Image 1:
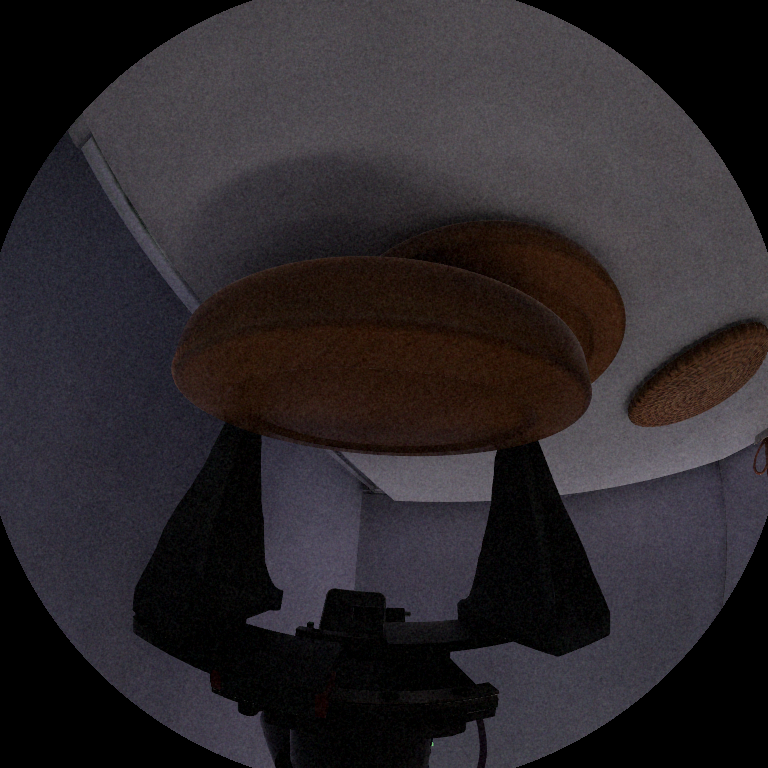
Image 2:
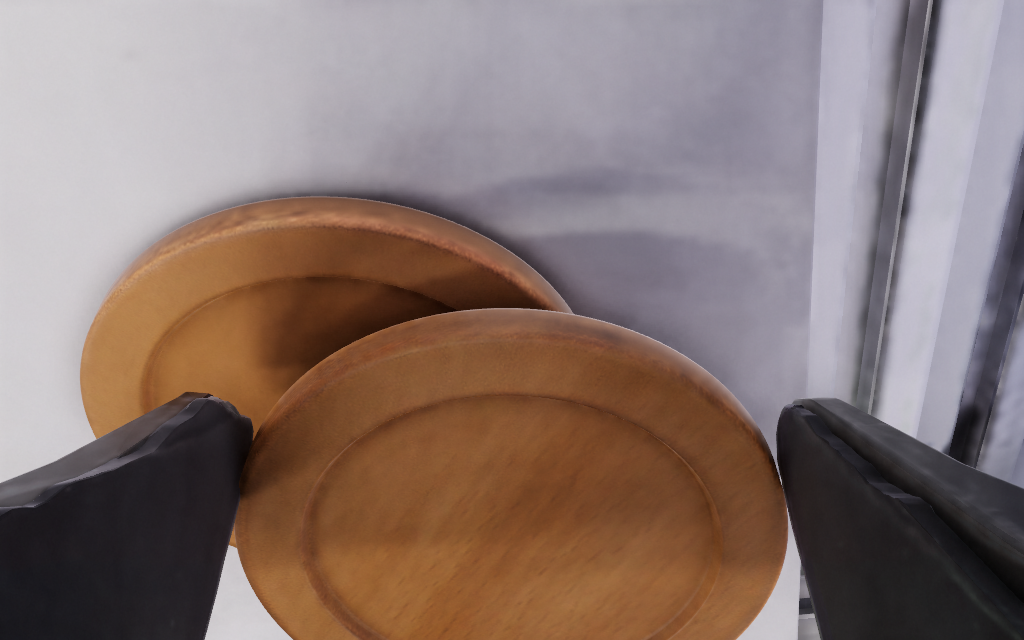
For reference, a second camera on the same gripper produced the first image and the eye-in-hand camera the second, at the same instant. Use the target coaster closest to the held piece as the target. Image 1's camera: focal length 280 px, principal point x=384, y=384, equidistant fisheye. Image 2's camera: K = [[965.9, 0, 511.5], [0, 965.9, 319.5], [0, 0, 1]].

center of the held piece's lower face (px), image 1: x=381, y=400
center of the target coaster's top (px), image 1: x=482, y=370
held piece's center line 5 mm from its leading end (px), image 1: x=380, y=421
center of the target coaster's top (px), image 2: x=345, y=428
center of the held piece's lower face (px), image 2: x=511, y=523
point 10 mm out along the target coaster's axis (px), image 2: x=338, y=472
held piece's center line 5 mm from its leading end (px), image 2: x=511, y=546
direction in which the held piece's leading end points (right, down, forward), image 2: [0.01, -0.58, 0.82]
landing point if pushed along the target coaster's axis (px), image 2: x=510, y=452
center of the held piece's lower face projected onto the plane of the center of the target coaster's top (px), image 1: x=386, y=347
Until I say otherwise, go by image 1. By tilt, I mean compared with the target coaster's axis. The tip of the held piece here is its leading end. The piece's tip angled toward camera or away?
toward
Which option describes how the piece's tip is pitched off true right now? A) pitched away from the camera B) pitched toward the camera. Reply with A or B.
B
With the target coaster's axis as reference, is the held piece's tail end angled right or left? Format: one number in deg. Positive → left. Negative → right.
1
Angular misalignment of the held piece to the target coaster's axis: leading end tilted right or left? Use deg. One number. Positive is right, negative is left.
1
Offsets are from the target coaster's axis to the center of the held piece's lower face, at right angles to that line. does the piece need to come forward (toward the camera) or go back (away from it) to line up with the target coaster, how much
back, 13 mm
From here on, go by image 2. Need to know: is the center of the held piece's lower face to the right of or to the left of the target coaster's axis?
right
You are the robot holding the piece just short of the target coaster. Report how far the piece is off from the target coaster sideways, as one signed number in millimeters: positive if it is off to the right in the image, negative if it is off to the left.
+30 mm
